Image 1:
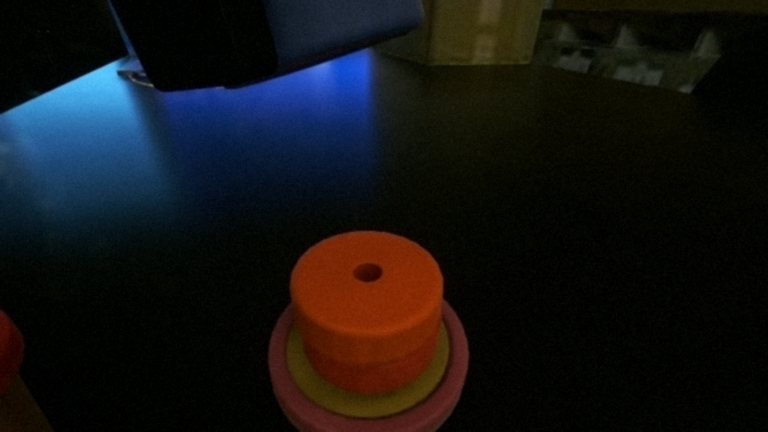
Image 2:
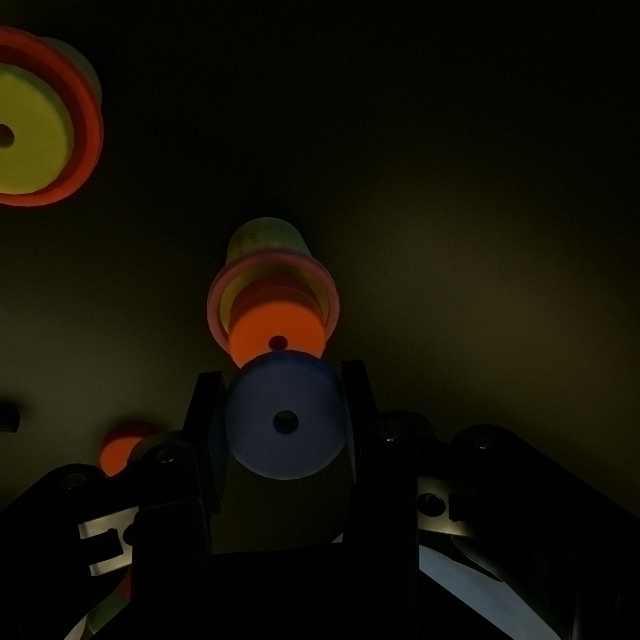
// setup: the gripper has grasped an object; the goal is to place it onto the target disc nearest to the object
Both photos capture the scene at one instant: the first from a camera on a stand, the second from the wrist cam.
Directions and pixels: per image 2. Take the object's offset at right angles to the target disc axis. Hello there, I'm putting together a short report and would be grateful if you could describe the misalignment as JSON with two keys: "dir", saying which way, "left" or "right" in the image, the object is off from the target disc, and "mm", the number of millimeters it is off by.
{"dir": "left", "mm": 0.7}

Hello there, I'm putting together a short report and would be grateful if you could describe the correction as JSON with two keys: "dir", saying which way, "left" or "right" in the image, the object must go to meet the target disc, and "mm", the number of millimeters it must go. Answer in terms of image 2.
{"dir": "right", "mm": 0.7}

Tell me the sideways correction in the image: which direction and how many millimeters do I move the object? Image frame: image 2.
Right, 0.7 mm

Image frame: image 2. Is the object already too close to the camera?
Yes

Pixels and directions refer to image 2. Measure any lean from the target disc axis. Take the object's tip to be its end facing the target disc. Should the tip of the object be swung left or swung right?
It should be swung left.

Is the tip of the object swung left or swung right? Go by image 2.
It's swung right.

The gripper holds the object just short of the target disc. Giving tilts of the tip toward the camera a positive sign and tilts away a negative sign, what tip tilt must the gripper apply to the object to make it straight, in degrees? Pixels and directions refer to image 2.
+19.4°
